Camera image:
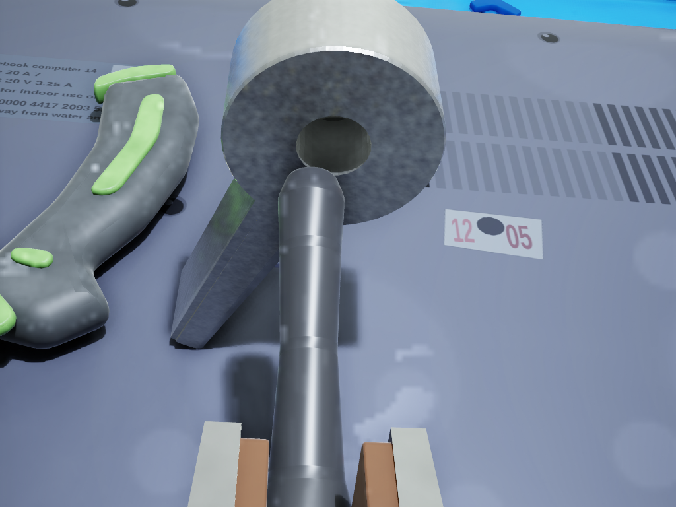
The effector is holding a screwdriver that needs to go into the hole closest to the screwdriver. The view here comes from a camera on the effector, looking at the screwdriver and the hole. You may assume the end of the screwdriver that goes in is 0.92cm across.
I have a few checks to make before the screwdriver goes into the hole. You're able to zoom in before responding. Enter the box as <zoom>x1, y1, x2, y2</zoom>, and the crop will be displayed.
<zoom>200, 70, 520, 390</zoom>
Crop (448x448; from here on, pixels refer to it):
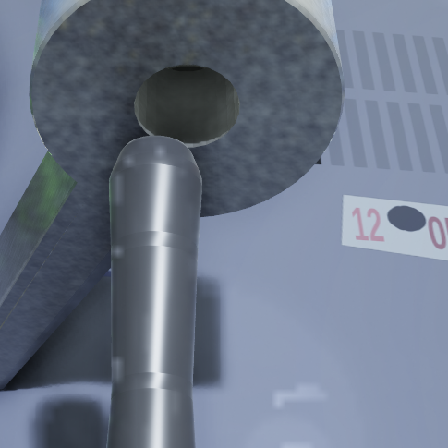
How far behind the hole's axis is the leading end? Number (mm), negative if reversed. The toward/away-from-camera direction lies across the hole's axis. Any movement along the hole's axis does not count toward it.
2.9
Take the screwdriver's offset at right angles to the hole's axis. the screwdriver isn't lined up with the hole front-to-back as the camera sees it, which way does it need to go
forward, toward the camera
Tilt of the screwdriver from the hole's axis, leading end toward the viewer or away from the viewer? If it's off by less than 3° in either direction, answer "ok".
Toward
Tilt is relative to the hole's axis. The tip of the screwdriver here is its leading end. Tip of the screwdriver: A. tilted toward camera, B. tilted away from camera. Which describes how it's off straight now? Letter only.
A
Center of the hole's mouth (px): [187, 107]
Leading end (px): [156, 145]
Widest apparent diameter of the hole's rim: 106 px
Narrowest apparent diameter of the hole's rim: 83 px
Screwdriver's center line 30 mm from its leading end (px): [150, 429]
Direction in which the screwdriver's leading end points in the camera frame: [0.00, -0.90, 0.44]
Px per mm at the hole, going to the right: 9.9
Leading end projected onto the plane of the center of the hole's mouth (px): [156, 129]
